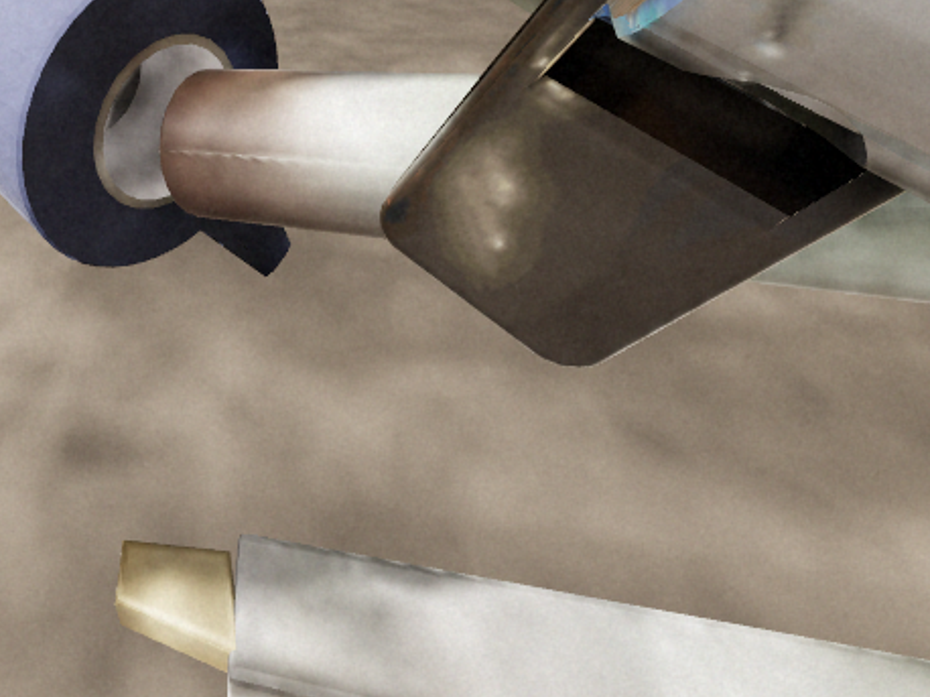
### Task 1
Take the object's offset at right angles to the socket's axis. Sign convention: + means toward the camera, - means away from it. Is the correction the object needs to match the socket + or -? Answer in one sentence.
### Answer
The correction is +.
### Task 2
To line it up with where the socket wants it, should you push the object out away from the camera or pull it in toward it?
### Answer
Pull in
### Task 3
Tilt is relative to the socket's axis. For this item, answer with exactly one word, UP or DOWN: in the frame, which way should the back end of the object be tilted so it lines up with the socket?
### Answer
DOWN
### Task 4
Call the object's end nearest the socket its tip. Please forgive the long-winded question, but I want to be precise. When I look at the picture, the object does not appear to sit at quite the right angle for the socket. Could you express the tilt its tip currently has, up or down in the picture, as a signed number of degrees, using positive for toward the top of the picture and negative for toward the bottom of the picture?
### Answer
-19°
